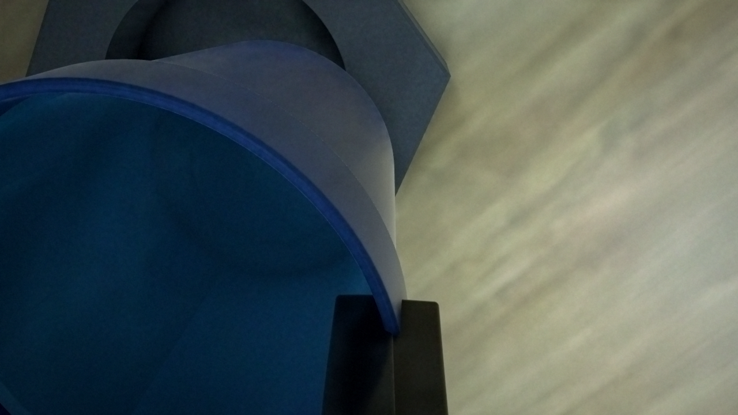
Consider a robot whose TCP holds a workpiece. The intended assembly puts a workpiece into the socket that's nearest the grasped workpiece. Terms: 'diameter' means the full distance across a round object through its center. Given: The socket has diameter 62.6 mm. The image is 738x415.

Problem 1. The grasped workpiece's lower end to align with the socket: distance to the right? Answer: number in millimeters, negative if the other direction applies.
-15.5
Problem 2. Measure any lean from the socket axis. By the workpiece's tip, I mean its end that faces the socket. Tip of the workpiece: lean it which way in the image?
Left
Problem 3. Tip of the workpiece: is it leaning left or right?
Right.
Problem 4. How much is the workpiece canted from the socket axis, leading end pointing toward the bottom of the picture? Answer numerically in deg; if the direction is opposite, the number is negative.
-6.6
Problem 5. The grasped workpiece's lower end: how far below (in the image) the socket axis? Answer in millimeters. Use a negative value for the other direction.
11.1
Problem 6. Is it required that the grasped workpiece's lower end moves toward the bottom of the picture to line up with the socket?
no
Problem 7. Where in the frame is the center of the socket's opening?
(224, 100)
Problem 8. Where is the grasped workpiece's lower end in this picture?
(272, 163)
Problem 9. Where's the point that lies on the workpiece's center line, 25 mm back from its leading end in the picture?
(240, 205)
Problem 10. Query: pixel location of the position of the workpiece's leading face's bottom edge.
(279, 275)
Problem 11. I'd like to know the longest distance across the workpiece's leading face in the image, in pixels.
249
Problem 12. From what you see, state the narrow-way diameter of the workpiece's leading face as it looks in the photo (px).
226
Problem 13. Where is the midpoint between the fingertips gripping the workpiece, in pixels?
(384, 354)
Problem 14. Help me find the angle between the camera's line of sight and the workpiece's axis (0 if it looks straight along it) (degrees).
23.8
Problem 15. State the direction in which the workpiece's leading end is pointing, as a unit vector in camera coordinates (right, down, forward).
[0.13, -0.37, 0.92]
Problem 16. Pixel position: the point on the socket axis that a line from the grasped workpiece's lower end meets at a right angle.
(201, 113)
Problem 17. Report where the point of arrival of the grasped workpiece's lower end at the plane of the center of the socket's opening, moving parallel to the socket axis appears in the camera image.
(287, 145)
